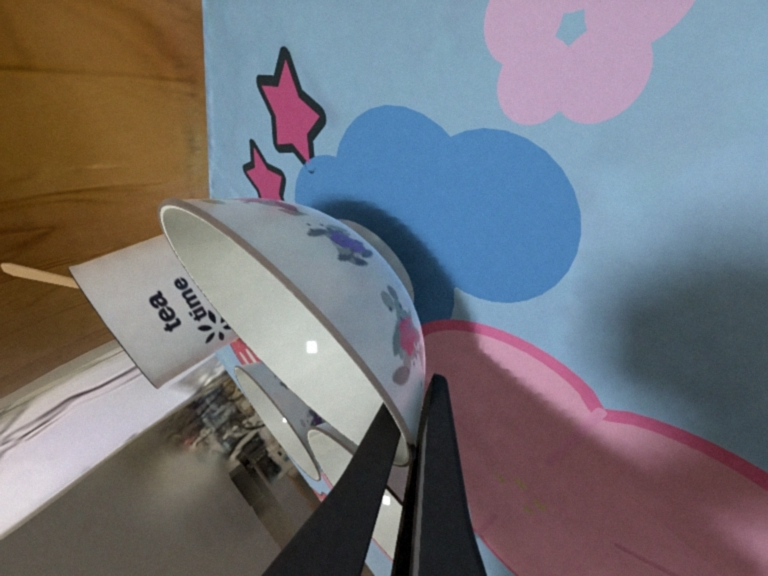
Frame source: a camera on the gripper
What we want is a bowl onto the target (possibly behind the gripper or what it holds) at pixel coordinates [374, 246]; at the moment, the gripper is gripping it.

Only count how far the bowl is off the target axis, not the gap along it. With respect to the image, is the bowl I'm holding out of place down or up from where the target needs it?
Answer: down

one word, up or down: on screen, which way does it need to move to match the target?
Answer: up

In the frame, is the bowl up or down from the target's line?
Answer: It's down from the line in the frame.

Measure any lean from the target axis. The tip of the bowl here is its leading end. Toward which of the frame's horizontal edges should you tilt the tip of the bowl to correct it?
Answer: Toward the bottom edge

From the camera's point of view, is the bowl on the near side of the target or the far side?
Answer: The far side.

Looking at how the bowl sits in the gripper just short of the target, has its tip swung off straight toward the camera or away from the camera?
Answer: Its tip has swung 3.4° toward the camera.

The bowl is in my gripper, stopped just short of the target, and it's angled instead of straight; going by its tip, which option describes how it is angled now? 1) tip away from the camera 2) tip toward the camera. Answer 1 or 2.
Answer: 2
